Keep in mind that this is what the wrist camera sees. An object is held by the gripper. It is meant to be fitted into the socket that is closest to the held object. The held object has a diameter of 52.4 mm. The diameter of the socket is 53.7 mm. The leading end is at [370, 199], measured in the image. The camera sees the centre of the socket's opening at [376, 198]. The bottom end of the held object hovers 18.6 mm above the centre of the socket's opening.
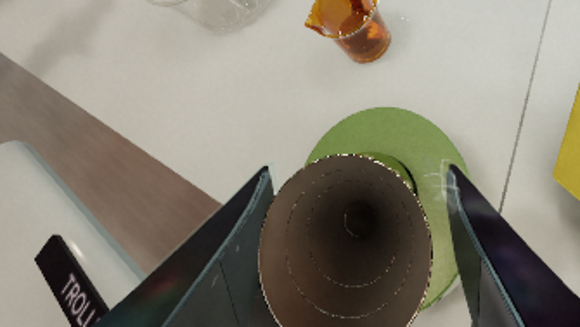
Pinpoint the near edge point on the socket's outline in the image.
[417, 211]
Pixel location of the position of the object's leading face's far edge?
[327, 186]
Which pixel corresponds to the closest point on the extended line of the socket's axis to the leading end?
[366, 194]
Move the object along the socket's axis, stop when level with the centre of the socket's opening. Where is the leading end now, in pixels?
[380, 202]
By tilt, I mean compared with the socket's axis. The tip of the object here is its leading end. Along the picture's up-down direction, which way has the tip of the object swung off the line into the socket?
Upward
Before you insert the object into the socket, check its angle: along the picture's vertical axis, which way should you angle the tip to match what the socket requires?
Down
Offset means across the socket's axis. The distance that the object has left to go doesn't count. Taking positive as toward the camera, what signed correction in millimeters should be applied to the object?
-3.1 mm
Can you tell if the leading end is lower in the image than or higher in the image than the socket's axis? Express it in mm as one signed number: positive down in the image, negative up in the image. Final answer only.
1.6
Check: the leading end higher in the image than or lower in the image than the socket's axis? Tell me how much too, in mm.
1.6 mm lower
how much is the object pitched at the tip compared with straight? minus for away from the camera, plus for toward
-19°
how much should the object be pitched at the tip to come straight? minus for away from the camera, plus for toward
+19°
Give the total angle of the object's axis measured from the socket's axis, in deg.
20
